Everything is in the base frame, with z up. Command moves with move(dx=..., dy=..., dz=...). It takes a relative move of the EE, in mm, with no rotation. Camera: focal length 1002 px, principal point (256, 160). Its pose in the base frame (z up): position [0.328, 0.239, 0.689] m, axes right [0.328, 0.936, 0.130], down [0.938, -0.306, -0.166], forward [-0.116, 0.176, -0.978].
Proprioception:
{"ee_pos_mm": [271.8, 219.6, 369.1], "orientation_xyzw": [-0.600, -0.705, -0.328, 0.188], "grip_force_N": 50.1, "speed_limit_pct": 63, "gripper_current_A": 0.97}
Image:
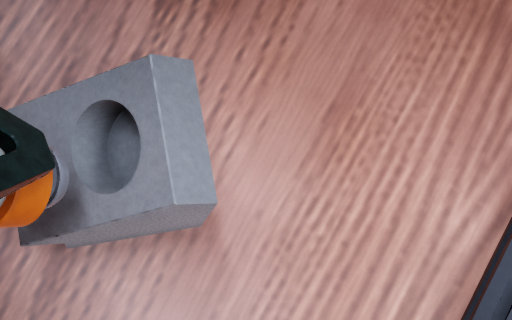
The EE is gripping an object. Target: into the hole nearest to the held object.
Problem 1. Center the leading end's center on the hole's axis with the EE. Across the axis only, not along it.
move(dx=-10.0, dy=2.8, dz=1.2)

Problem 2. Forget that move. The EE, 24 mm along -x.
move(dx=-24.0, dy=0.0, dz=0.0)
